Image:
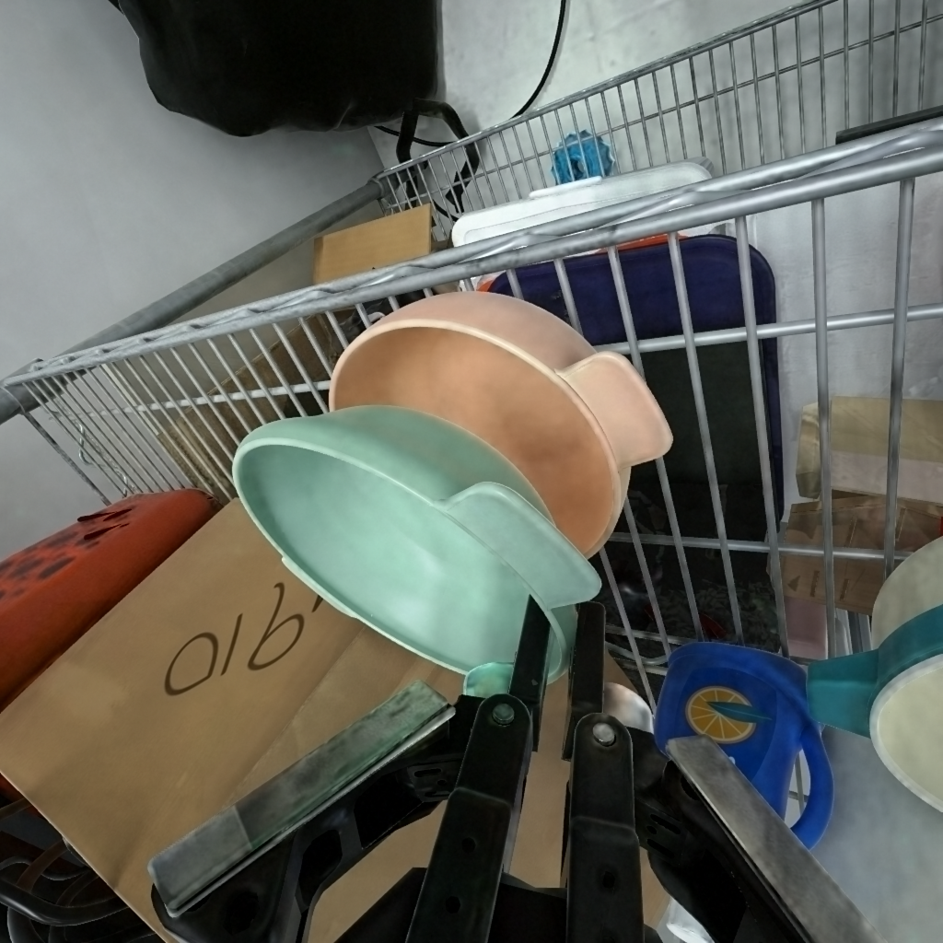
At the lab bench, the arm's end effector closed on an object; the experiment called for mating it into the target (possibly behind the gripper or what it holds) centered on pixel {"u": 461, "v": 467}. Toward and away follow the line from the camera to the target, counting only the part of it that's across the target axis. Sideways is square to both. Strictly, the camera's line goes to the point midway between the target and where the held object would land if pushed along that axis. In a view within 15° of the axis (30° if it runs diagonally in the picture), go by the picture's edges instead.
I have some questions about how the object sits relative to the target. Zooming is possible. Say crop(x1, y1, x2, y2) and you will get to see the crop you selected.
crop(260, 190, 780, 710)
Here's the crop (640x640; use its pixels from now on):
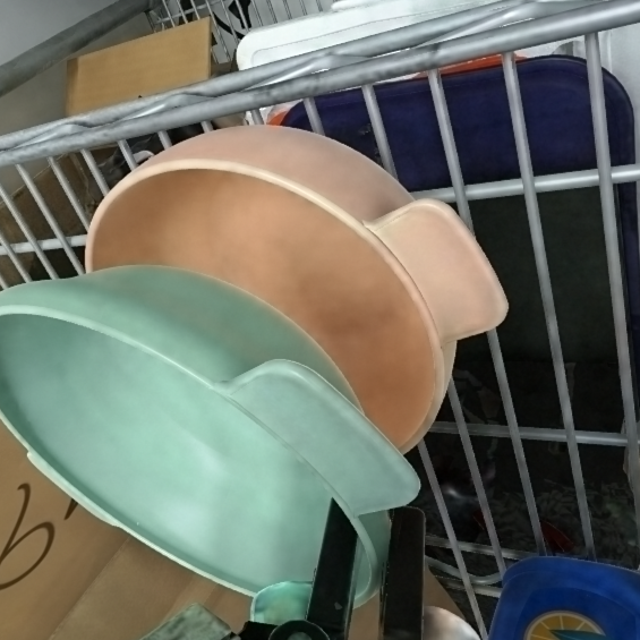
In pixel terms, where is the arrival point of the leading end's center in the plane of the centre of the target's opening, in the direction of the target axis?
[259, 334]
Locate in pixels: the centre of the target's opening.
[248, 341]
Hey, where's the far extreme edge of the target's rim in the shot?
[190, 423]
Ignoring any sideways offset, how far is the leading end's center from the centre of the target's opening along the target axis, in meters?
0.017 m
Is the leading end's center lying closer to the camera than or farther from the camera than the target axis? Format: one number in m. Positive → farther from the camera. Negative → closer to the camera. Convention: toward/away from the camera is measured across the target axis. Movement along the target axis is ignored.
-0.006
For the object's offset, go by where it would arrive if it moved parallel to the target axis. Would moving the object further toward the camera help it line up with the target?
No
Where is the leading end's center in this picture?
[232, 372]
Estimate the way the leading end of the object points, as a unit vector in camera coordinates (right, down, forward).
[0.47, -0.70, 0.53]
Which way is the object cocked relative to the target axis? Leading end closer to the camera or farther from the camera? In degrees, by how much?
Closer, 8°
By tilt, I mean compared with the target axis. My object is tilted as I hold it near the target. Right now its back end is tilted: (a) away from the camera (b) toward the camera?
a
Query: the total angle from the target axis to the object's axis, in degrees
8°
